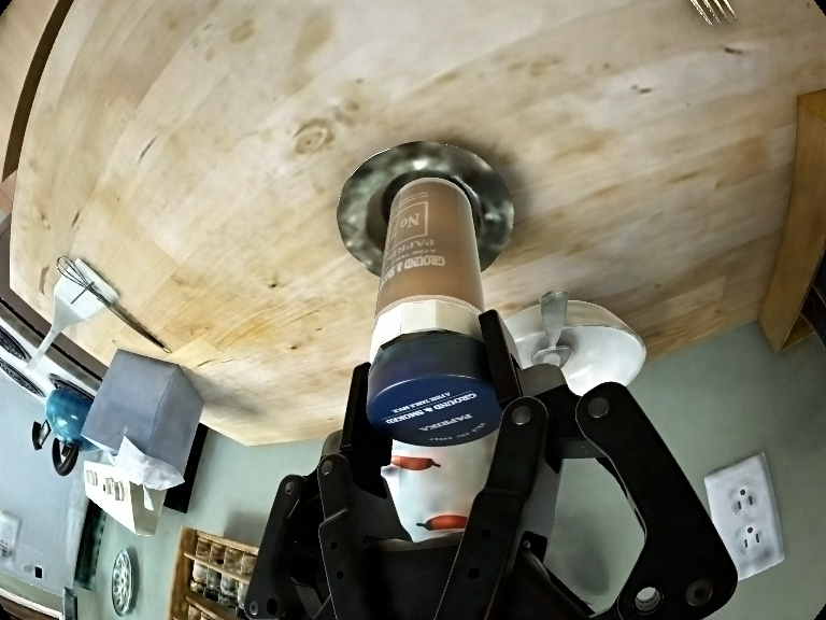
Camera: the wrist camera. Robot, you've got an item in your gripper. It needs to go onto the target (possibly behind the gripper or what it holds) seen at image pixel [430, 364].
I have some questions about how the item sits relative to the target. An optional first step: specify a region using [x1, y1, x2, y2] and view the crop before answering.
[300, 270, 530, 500]
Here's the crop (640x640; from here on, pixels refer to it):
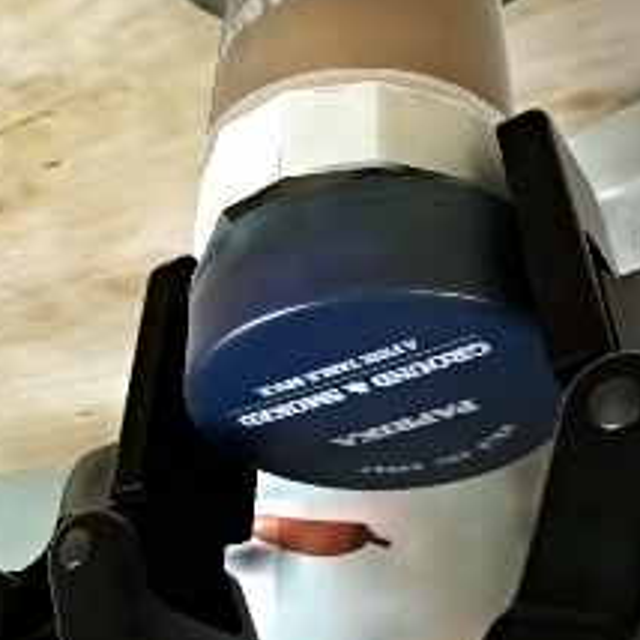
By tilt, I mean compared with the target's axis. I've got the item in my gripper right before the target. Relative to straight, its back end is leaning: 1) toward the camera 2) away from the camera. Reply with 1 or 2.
1
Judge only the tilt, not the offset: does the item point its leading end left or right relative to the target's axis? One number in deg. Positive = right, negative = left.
-1
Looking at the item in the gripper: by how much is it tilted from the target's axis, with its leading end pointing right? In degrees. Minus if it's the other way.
-1
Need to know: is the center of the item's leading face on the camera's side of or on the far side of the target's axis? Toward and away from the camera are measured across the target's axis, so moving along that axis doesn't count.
far side
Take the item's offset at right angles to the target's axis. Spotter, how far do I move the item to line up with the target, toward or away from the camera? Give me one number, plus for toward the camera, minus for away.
+1.9 mm
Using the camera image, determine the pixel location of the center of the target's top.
[362, 262]
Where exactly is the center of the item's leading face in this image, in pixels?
[384, 307]
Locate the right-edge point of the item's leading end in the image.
[574, 300]
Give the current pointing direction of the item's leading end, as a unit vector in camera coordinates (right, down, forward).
[0.02, -0.69, 0.73]
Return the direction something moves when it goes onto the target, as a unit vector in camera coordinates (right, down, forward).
[0.04, -0.76, 0.65]
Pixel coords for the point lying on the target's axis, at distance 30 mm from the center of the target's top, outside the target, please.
[359, 472]
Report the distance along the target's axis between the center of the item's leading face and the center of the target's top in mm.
5.9 mm
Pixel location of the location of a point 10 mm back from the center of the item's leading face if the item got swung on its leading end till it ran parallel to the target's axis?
[384, 374]
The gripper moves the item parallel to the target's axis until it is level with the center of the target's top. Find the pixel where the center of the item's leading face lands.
[384, 269]
